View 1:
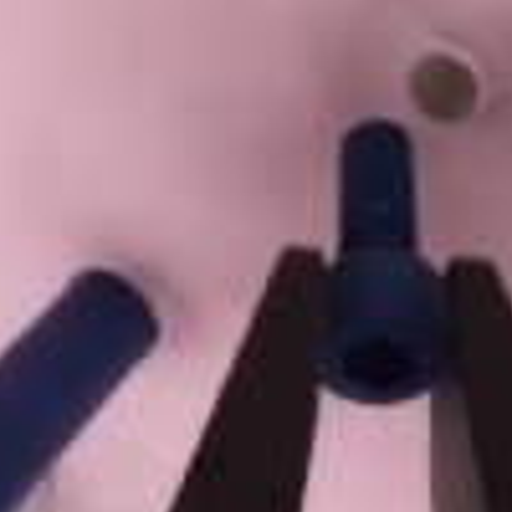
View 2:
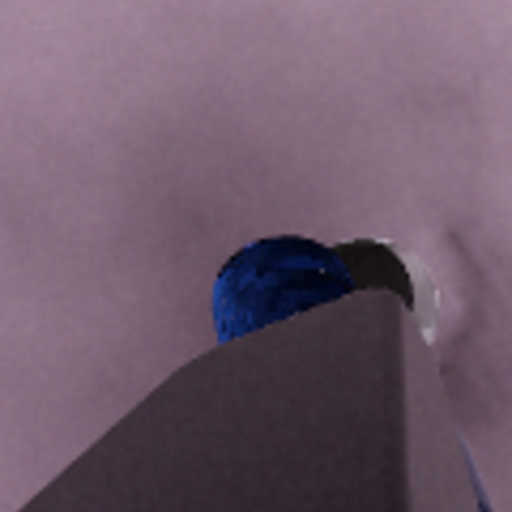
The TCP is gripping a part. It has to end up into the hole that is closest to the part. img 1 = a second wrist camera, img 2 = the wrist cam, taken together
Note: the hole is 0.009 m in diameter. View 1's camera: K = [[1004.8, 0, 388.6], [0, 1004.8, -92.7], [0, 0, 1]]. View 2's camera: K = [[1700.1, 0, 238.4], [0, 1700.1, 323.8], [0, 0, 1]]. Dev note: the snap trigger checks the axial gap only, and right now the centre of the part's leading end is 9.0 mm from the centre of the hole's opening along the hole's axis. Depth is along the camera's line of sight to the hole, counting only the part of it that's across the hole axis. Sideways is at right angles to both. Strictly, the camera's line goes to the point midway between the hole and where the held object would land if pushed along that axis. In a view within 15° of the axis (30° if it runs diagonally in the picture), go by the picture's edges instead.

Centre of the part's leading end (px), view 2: (281, 294)

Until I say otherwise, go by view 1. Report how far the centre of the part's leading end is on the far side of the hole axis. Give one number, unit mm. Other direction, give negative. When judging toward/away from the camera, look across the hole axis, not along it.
+5
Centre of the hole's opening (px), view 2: (365, 311)
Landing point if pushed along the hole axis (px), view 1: (404, 104)
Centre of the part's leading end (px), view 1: (376, 143)
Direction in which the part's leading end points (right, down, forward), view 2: [-0.12, -0.48, 0.87]
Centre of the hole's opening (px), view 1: (443, 89)
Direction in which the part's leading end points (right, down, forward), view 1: [-0.02, -0.50, 0.86]
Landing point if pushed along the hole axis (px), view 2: (276, 286)

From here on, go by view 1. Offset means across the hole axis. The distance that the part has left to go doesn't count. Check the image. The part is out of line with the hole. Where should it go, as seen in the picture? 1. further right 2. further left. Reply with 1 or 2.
1
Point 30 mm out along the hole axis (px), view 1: (337, 241)
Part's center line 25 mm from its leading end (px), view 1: (379, 334)
